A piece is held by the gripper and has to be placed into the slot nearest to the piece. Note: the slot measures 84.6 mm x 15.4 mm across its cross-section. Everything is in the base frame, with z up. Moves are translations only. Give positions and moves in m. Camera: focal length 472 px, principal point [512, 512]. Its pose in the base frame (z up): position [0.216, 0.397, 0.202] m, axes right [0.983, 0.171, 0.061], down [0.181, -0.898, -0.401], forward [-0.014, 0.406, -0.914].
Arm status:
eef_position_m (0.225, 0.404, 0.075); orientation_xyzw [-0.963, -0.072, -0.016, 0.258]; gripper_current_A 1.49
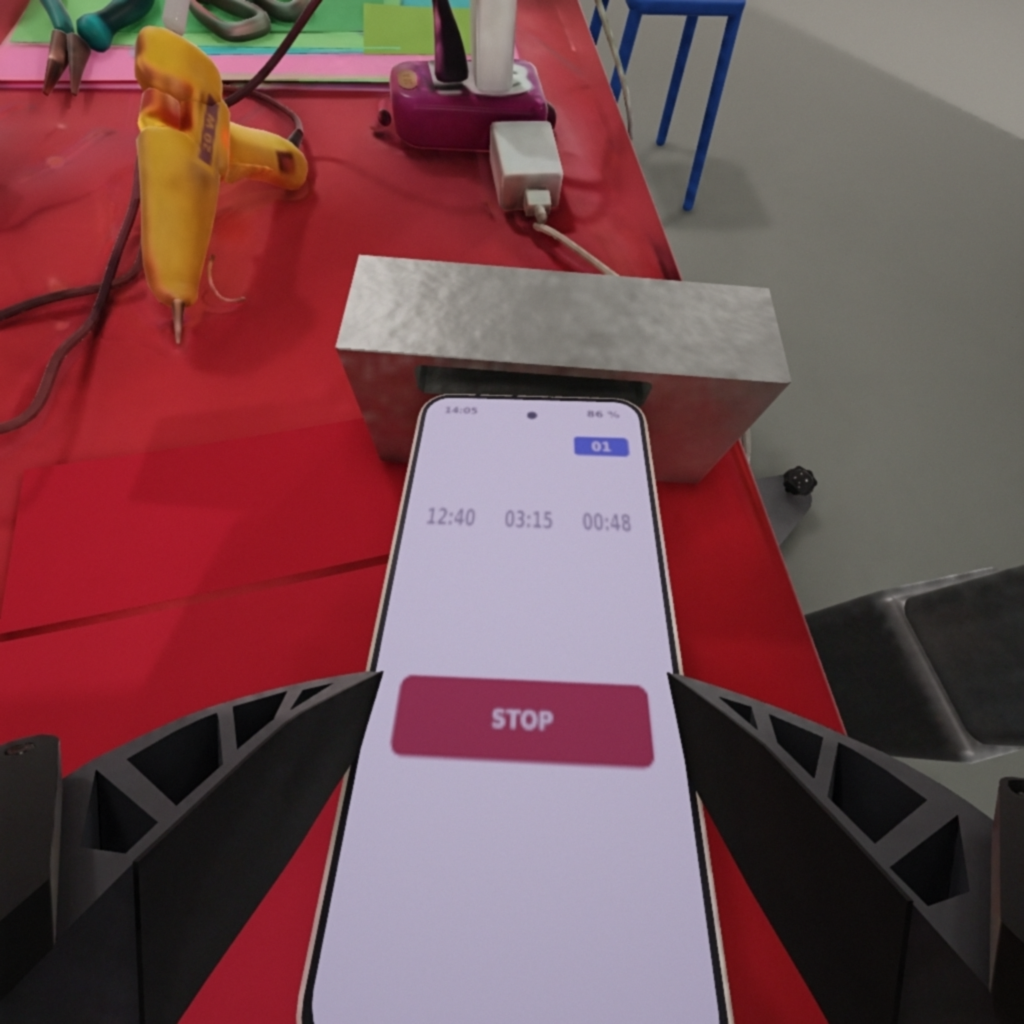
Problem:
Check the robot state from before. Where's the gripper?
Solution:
(0.225, 0.404, 0.075)
